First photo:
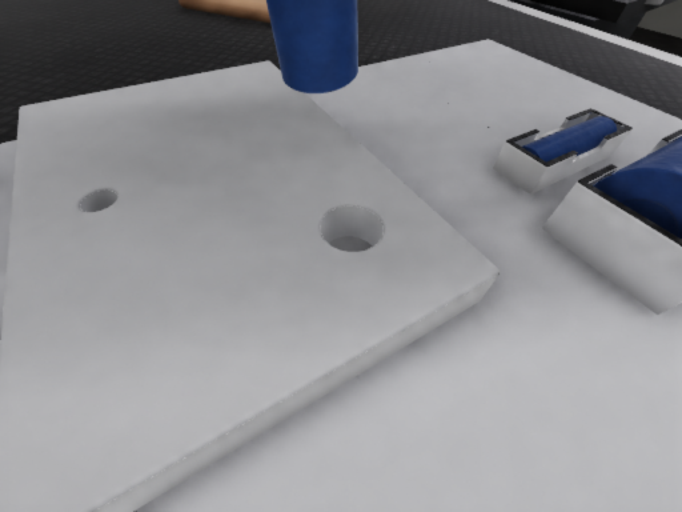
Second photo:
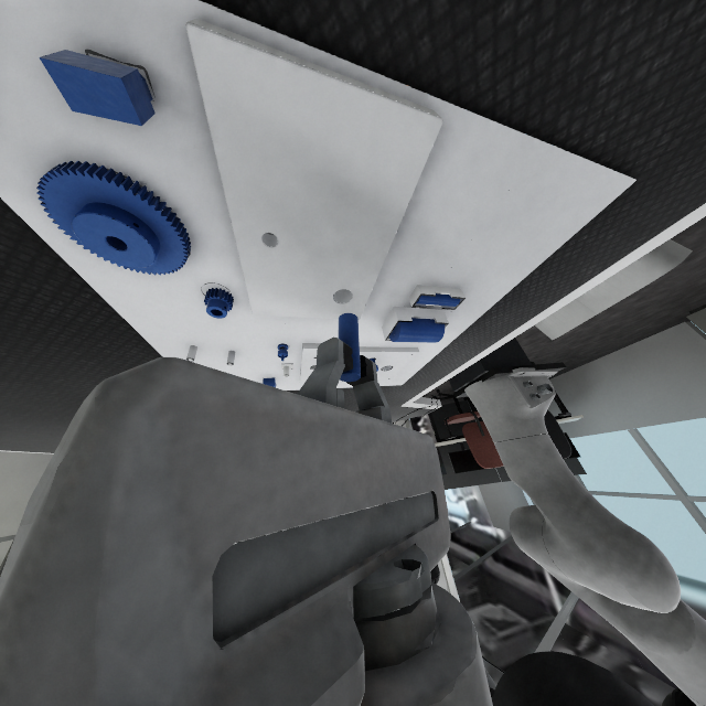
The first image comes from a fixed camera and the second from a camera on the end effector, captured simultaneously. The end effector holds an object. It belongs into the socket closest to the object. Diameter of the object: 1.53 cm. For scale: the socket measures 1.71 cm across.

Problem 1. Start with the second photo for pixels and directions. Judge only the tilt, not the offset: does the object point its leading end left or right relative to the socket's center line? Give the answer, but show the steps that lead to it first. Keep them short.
Leading end at [348, 319]
30 mm back along its center line: [348, 352]
If it were straight, that would be at [353, 352]
The difference has a component of 5.1 px left
At about 1.42 px/mm, that's 5.1 / 1.42 = 3.6 mm
Its tail end leans asin(3.6 / 30) = 7° that way, so its leading end points right
Answer: right
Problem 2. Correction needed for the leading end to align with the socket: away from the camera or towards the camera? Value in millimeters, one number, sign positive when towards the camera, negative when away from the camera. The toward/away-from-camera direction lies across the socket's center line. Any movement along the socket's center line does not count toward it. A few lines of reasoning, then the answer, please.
The second photo: leading end at [348, 319], socket at [343, 297]
The first photo: leading end at [320, 74], socket at [351, 225]
Let g be the gap along the axis, d the offset away from the second photo's camera, and s the offset to the right in the second photo
s ≈ 1.2 mm
In the second photo it looks 16.8 mm out along the axis: 0.71 g + 0.7 d = 16.8
In the first photo it looks 29.9 mm out along the axis: 0.7 g - 0.42 d + 0.58 s = 29.9
Solving: g = 34.9 mm, d = -11.4 mm
Answer: -11.4
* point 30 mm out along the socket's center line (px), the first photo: [360, 120]
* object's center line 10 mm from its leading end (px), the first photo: [313, 15]
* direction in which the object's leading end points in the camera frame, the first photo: [0.06, 0.56, 0.83]
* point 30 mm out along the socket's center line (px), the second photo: [347, 323]
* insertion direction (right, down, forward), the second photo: [-0.14, -0.86, 0.49]
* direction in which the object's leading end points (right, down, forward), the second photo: [-0.02, -0.87, 0.50]
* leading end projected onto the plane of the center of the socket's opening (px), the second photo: [342, 287]
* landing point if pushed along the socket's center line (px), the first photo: [323, 204]
